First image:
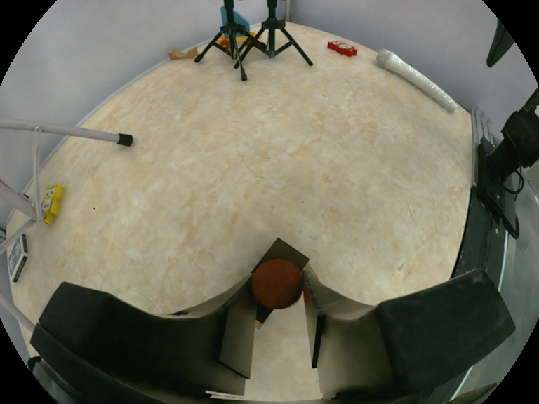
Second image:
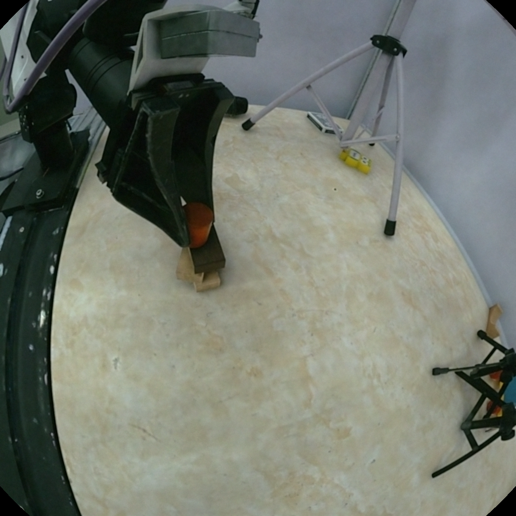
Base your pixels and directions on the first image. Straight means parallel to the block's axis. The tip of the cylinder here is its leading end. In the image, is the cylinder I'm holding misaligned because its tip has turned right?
Yes
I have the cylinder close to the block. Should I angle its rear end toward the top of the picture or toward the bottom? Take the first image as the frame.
Bottom
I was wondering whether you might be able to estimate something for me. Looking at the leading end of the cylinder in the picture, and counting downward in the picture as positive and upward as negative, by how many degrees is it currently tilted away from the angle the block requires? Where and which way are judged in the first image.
+5.8°
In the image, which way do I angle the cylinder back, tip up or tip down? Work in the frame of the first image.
Tip up
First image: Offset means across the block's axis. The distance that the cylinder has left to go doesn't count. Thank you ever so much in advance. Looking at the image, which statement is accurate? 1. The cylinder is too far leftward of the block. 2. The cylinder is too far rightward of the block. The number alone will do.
2
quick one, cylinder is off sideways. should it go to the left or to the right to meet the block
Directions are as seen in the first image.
to the left
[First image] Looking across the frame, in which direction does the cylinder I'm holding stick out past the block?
To the right.
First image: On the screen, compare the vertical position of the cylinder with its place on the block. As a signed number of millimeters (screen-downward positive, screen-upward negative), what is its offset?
+7.1 mm
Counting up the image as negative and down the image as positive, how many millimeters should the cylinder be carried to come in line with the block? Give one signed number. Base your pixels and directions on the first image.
-7.1 mm
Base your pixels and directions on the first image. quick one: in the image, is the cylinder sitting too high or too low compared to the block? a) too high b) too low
b
